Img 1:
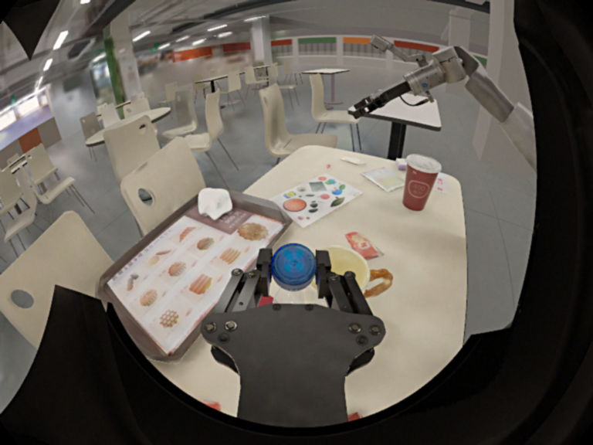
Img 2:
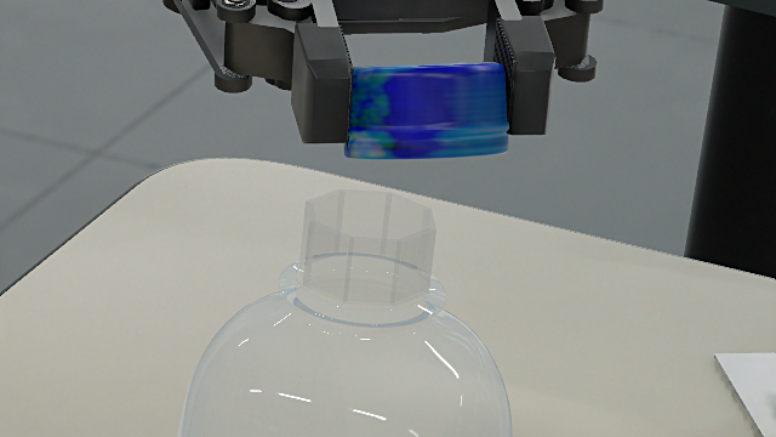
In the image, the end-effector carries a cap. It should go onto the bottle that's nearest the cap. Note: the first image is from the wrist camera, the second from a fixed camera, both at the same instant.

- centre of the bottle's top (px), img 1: (306,279)
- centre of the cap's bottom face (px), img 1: (293,271)
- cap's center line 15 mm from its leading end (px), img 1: (293,263)
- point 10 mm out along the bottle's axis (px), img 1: (306,271)
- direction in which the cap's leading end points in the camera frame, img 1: [-0.04, 0.51, 0.86]
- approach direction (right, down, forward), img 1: [0.04, 0.77, 0.64]
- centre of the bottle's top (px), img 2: (370,215)
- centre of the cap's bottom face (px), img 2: (426,154)
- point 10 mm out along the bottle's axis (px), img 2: (375,166)
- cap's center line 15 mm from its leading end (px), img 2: (424,76)
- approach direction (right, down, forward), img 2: [-0.10, 0.92, 0.39]
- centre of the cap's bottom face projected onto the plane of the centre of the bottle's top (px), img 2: (419,214)
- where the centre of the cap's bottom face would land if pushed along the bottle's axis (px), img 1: (294,281)
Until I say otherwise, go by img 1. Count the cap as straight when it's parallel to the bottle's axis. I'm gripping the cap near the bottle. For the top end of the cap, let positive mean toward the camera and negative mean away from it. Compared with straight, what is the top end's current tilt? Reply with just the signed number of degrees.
20
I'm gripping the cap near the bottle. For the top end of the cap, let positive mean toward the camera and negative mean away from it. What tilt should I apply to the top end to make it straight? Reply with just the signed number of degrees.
-20
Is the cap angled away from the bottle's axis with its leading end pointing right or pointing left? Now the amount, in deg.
left, 4 deg
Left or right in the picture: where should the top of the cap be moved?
Left
